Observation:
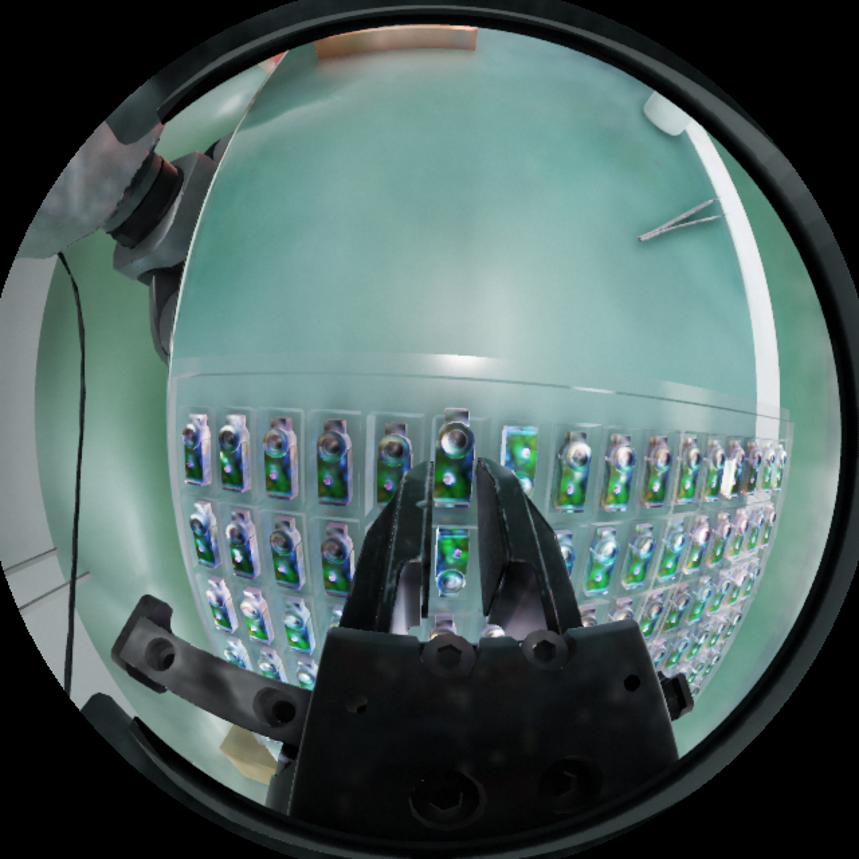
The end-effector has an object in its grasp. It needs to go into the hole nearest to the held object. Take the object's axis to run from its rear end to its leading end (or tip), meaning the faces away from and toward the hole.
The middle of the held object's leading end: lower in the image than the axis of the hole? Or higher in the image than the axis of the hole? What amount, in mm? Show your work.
Leading end at [453, 454], hole at [458, 471]
Gap along the axis ≈ 4.7 mm
Pushed straight in, it lands at [452, 453]
Its miss has a component of 18.1 px toward the top of the picture
Scale that way ≈ 2.69 px/mm
Offset = 18.1 / 2.69 = 6.7 mm
So: higher, 6.7 mm
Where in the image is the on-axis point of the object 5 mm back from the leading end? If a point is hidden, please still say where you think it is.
[454, 458]
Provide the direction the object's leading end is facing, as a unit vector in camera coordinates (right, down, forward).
[0.02, -0.15, 0.99]
